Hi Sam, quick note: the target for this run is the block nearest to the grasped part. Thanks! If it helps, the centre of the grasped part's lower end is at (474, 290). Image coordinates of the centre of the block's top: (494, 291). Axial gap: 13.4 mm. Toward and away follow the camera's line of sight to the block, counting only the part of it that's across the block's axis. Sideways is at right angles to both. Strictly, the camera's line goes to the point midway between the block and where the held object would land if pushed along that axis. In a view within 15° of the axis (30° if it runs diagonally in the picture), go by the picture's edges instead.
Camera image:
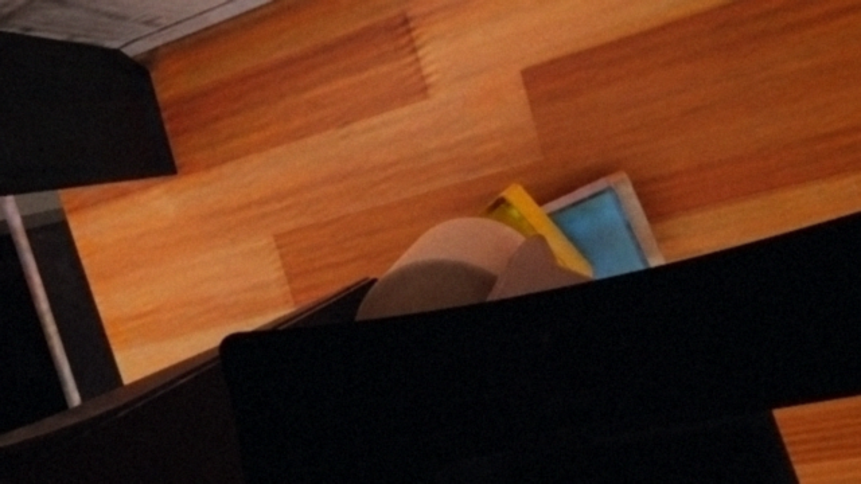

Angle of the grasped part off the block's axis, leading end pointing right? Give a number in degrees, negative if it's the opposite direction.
-2.7
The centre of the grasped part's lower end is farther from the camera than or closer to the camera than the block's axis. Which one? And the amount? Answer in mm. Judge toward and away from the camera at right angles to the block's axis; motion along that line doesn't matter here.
2 mm closer
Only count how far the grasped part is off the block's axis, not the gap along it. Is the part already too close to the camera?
Yes
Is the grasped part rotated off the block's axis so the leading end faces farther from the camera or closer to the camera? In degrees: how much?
2.8 degrees closer
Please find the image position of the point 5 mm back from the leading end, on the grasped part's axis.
(470, 299)
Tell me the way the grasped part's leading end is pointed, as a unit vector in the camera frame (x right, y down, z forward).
[0.22, -0.24, 0.95]
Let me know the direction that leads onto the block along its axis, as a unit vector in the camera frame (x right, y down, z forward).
[0.23, -0.18, 0.96]
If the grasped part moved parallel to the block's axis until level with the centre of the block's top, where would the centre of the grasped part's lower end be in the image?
(485, 274)
